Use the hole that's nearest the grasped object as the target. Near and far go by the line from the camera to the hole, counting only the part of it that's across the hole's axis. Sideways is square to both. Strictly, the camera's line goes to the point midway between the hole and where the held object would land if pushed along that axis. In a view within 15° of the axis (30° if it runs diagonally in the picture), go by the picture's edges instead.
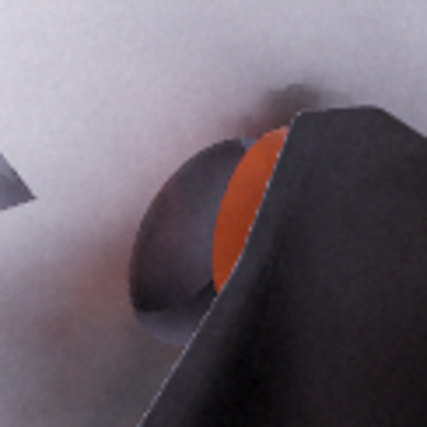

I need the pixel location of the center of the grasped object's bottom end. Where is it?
[271, 223]

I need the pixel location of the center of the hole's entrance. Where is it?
[220, 241]

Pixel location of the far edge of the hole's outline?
[278, 272]

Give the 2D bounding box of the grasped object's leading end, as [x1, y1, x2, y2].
[212, 127, 320, 322]

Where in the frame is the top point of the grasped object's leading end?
[301, 133]

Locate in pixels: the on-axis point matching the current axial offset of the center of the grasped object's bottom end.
[254, 262]

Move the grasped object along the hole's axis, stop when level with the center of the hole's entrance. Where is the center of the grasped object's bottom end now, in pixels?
[236, 204]

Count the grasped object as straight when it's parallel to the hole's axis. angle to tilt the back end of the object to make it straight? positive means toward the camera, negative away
+9°

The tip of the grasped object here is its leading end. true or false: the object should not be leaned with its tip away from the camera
false

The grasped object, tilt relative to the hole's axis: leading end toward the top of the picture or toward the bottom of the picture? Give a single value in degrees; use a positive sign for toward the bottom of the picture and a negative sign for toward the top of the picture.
11

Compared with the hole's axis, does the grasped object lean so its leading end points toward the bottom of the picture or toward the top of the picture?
Down

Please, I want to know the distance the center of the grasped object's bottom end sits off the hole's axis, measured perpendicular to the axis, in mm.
6 mm
